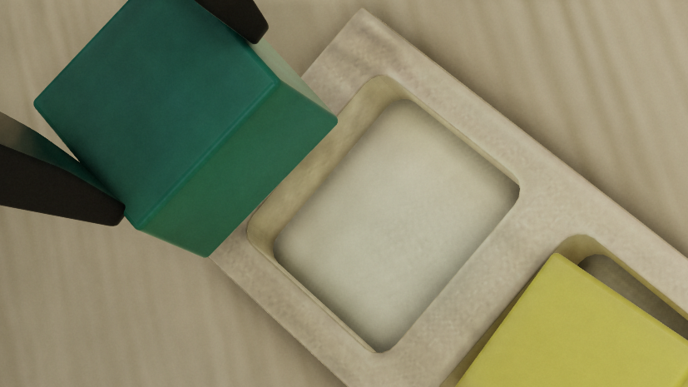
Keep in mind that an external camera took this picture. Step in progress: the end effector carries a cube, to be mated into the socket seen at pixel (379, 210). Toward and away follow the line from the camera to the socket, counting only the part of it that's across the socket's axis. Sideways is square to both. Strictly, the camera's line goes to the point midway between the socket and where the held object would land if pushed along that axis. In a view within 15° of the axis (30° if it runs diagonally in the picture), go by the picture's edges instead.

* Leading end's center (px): [220, 131]
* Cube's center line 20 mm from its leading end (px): [164, 99]
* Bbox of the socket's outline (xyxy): [236, 66, 529, 362]
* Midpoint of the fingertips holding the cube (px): [188, 110]
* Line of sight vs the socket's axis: 29°
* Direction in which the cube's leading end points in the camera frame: [0.36, 0.20, 0.91]
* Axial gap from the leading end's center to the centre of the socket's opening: 21.1 mm
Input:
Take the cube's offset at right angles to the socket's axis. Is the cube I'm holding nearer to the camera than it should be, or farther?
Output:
It's farther than it should be.
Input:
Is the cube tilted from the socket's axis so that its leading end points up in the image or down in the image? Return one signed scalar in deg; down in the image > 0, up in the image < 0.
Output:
-5
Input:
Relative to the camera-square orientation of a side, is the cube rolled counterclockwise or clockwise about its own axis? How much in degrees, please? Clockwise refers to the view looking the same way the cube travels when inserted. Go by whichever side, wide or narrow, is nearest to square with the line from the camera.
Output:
Clockwise, 17°
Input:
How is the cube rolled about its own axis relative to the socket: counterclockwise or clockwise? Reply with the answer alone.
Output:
Clockwise
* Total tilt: 6°
